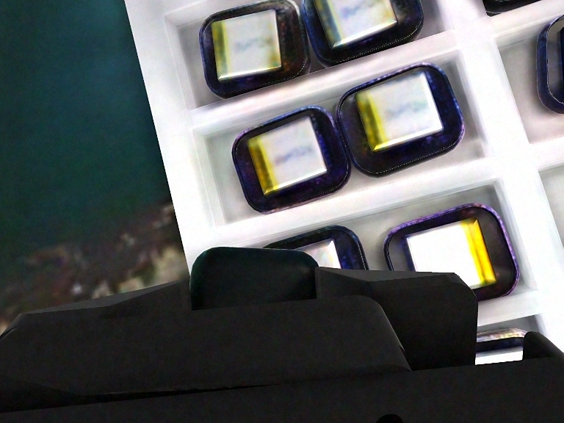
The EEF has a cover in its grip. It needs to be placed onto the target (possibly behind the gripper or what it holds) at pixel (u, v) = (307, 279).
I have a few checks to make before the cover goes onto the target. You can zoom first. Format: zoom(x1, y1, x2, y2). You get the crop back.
zoom(170, 160, 410, 400)
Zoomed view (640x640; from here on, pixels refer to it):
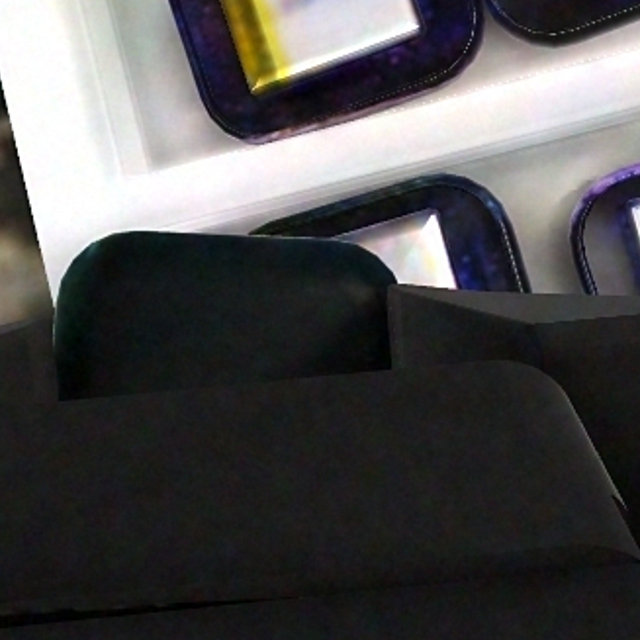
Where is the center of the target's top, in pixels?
[368, 317]
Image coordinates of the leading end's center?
[227, 382]
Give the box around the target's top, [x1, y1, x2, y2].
[255, 206, 486, 427]
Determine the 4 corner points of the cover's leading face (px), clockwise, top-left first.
[60, 227], [409, 242], [400, 541], [40, 527]
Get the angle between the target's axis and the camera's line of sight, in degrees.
10
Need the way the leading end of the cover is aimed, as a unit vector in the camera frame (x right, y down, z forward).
[-0.02, 0.15, 0.99]
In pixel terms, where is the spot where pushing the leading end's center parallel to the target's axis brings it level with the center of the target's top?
[280, 355]
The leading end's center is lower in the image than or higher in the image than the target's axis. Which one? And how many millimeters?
6 mm lower
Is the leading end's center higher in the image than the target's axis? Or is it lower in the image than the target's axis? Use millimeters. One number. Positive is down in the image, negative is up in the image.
+6
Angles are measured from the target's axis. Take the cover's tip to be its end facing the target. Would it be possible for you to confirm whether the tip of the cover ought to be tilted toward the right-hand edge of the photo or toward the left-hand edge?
It ought to be tilted toward the right-hand edge.
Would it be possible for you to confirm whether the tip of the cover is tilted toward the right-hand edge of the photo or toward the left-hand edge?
It is tilted toward the left-hand edge.
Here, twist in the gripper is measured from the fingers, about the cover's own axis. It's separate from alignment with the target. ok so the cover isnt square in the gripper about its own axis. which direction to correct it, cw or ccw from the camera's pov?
ccw
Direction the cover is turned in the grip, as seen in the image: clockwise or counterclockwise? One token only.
clockwise
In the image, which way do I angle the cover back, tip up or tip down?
Tip up
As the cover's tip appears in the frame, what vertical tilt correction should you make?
Tip tilted up
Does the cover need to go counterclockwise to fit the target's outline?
Yes
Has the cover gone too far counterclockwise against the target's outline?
No
